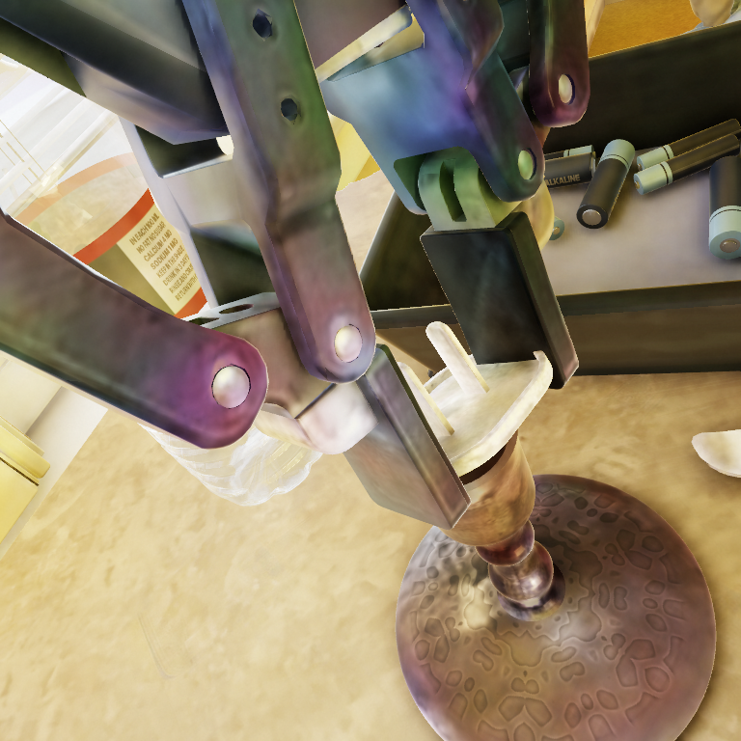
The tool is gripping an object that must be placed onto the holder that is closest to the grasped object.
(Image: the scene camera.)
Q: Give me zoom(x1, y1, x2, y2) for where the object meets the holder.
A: zoom(340, 270, 640, 570)
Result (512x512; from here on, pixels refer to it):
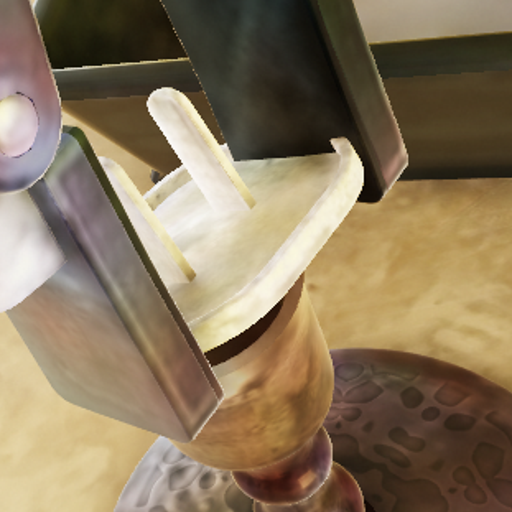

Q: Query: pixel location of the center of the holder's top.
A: (188, 284)

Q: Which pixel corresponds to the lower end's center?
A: (212, 251)

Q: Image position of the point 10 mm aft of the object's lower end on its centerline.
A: (168, 186)

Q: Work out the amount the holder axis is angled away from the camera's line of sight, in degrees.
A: 40

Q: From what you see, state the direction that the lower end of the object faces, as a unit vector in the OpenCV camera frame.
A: [0.55, 0.77, 0.31]

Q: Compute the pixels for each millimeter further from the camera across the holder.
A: 6.1

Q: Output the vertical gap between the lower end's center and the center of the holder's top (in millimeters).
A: 9

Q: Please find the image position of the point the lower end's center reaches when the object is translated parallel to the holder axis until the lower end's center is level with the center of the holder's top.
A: (232, 293)

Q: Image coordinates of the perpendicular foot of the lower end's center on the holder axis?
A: (166, 243)

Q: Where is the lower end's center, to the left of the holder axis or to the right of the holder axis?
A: Right

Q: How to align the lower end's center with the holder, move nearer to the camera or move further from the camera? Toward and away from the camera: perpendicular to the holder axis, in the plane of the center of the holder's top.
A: Further

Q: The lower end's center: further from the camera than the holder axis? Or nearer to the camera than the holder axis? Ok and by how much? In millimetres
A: 4 mm nearer

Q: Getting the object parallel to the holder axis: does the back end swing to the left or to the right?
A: Right

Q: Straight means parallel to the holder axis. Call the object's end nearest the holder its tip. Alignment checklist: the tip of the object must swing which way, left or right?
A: left

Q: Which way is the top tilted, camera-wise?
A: Away from the camera.

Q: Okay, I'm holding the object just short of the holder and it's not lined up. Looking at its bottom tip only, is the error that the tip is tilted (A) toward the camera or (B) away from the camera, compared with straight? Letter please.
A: A
